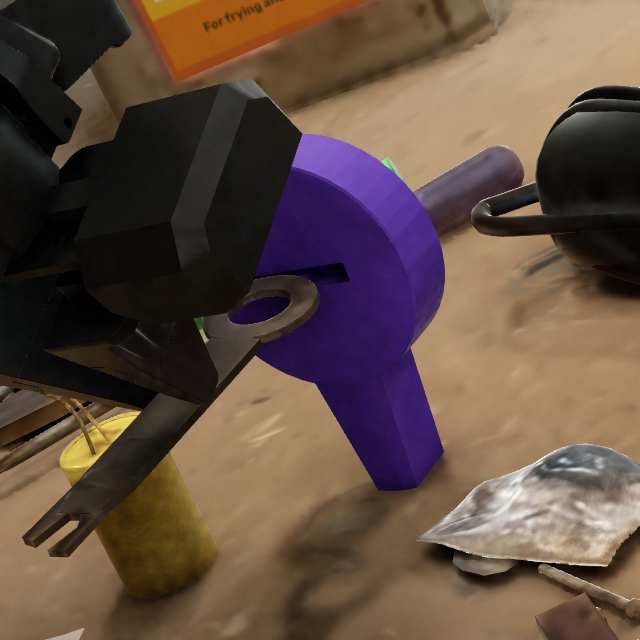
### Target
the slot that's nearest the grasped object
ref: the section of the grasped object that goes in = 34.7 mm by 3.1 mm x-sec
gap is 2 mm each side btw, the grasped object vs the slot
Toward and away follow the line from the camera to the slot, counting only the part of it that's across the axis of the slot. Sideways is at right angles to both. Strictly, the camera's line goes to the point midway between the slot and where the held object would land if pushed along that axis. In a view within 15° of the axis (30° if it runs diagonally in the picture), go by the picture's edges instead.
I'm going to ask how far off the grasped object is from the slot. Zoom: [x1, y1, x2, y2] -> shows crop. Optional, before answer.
[60, 250, 400, 590]
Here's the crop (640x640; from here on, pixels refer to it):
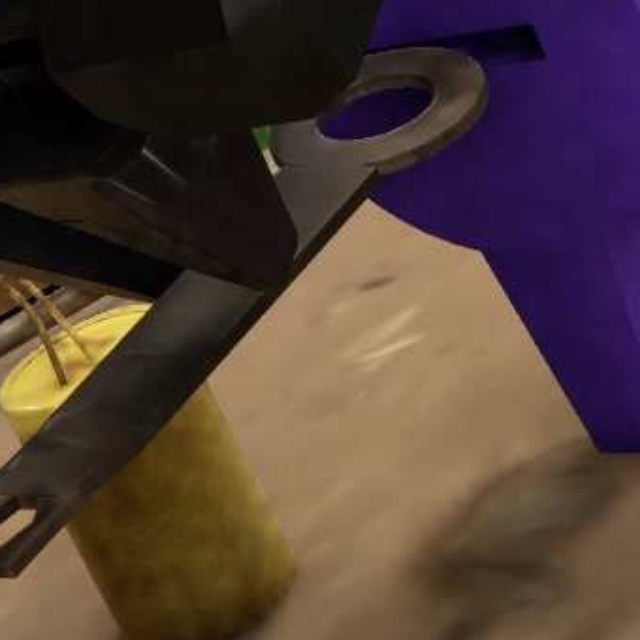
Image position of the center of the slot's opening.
x=451, y=54
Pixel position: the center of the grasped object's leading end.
x=431, y=53
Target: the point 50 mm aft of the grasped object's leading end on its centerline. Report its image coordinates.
x=288, y=211
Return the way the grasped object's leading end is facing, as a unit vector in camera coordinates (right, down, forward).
[0.47, -0.54, 0.70]
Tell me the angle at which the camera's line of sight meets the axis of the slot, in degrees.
44°
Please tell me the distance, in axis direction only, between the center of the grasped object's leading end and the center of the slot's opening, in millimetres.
1 mm
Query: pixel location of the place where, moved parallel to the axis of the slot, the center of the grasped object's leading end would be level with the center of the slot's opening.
x=433, y=51
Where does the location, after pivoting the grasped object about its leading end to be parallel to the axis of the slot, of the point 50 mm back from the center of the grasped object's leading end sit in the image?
x=287, y=203
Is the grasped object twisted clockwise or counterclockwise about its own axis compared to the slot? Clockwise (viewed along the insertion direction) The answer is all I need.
clockwise
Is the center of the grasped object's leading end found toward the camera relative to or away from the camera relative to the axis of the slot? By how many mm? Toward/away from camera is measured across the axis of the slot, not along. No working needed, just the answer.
away, 3 mm
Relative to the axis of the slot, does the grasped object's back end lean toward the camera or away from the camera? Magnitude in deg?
away, 1°
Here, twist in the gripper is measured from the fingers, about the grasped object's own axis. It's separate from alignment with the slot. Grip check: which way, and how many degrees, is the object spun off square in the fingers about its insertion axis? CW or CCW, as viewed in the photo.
CW 10°
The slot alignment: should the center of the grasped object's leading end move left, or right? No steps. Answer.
right
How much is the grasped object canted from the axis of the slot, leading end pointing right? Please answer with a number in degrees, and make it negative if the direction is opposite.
-1
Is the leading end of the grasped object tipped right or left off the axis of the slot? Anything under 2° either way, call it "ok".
ok
